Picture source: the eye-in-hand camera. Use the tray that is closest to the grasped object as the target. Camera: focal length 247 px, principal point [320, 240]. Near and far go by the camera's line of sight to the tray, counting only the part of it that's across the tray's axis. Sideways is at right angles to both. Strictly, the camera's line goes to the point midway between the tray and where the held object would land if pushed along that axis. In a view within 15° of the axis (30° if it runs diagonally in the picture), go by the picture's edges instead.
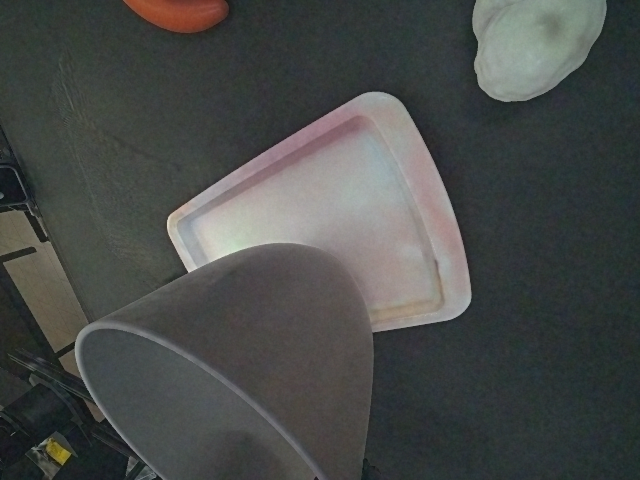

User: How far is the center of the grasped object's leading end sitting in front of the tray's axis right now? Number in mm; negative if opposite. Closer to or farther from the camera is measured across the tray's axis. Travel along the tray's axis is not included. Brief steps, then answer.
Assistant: Leading end at [309, 290], tray at [289, 260]
Gap along the axis ≈ 4.1 mm
Pushed straight in, it lands at [311, 287]
Its miss has a component of 7.0 px away from the viewer
Scale that way ≈ 1.02 px/mm
Offset = 7.0 / 1.02 = 6.9 mm
Answer: -6.9
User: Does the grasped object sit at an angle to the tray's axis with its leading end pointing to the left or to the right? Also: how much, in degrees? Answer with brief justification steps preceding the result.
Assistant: Leading end at [309, 290]
50 mm back along its center line: [275, 338]
If it were straight, that would be at [277, 338]
The difference has a component of 1.6 px to the left
At about 1.72 px/mm, that's 1.6 / 1.72 = 0.9 mm
Its back end leans asin(0.9 / 50) = 1° that way, so its leading end points to the right
Answer: 1 deg right
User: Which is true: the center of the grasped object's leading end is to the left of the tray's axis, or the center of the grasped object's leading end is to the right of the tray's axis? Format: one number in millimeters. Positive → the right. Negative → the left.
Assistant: +26.3
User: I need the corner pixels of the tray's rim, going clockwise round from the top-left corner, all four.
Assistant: [170, 224], [377, 102], [456, 310], [244, 342]
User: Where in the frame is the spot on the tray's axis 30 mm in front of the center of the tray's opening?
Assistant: [269, 281]
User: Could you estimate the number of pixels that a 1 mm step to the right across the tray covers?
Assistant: 1.3
